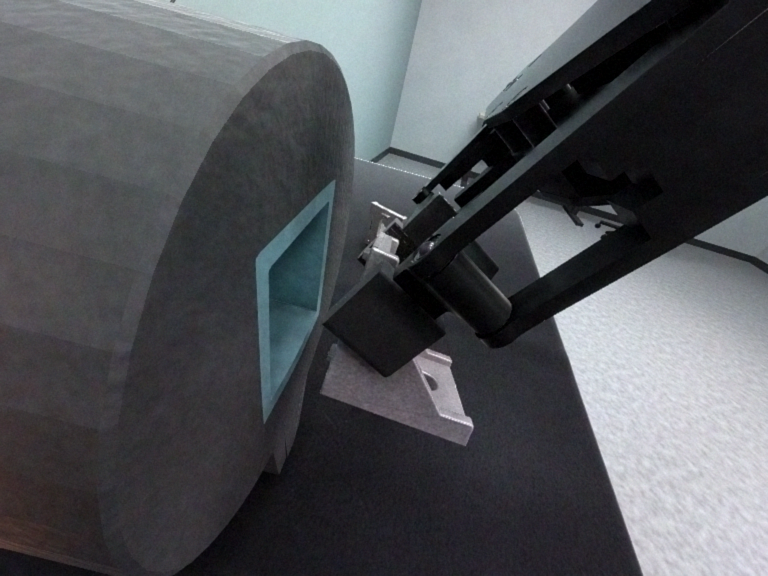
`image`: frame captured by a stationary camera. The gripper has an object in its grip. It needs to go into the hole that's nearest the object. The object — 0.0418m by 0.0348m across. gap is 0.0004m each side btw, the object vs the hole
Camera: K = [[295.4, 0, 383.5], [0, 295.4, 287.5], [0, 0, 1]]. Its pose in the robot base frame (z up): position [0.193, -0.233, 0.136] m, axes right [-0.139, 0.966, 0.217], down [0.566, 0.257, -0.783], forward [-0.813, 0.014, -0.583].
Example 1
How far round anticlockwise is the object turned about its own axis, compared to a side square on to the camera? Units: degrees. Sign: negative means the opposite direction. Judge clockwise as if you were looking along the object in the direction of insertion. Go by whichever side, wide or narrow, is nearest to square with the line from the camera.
21

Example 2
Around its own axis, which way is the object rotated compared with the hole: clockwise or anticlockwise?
Clockwise

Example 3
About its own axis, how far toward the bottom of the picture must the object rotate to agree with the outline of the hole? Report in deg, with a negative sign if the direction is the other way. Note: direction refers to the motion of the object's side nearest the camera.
20

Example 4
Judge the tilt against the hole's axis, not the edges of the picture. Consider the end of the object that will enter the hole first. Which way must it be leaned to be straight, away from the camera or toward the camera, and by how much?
Away from the camera, 3°

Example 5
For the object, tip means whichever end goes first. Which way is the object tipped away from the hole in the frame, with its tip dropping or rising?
rising

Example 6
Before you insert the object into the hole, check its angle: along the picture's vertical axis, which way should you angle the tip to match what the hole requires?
Down

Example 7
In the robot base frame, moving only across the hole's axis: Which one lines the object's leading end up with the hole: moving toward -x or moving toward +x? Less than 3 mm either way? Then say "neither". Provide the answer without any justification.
+x

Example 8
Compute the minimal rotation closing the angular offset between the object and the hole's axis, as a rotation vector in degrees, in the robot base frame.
[6, 0, 1]

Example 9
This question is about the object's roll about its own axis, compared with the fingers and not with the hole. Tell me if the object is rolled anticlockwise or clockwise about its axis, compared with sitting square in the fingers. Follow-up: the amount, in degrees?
9° clockwise

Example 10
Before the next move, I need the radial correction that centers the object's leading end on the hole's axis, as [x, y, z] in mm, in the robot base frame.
[6.6, 0.0, 3.1]

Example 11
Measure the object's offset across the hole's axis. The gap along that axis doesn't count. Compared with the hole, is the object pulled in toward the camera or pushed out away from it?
Pushed out

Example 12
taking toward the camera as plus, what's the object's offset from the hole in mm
-7.0 mm

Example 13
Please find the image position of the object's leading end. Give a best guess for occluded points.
[345, 304]

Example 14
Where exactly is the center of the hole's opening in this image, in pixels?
[300, 300]

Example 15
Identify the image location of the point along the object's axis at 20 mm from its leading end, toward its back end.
[411, 328]

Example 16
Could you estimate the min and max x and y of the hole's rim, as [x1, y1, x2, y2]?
[268, 199, 329, 406]

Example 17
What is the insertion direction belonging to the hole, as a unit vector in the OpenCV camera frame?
[-0.97, -0.26, -0.01]

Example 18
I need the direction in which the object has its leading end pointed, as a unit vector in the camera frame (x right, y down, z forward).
[-0.94, -0.35, -0.05]

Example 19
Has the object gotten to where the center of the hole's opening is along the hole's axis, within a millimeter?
No

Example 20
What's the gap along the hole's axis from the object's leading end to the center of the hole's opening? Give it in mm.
10.8 mm

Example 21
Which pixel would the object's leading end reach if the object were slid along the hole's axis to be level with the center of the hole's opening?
[308, 294]

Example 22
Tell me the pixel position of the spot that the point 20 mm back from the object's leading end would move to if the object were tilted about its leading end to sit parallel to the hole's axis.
[413, 322]
